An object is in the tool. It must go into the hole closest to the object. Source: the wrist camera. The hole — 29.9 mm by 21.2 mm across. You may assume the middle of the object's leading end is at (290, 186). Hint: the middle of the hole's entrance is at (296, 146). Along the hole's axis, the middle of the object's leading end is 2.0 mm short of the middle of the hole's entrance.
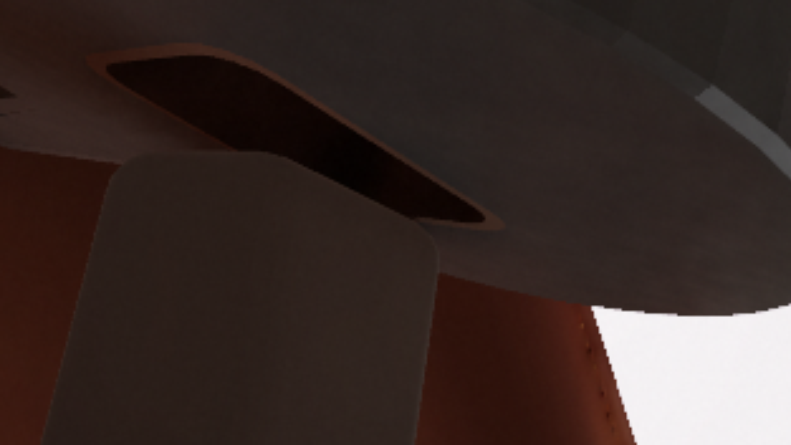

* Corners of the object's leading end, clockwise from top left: (114, 141), (277, 140), (446, 226), (299, 217)
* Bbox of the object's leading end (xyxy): [114, 140, 446, 226]
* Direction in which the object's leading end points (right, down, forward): [0.18, -0.94, 0.30]
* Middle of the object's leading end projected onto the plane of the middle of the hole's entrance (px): (298, 165)
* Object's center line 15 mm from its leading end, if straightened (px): (226, 355)

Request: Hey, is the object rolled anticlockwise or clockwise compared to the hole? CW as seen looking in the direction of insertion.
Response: Clockwise

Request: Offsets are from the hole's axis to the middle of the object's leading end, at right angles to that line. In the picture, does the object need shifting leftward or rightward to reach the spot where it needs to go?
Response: It needs shifting leftward.

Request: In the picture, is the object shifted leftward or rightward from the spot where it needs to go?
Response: It's shifted rightward.

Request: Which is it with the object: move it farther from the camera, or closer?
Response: Move it closer to the camera, 6.1 mm.

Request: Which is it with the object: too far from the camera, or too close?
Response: Too far from the camera, 6.1 mm.

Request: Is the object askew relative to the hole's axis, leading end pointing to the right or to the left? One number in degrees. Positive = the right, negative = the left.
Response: -9.8

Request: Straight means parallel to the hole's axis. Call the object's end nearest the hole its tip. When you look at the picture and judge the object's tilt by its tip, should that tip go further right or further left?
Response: The tip should go further right.
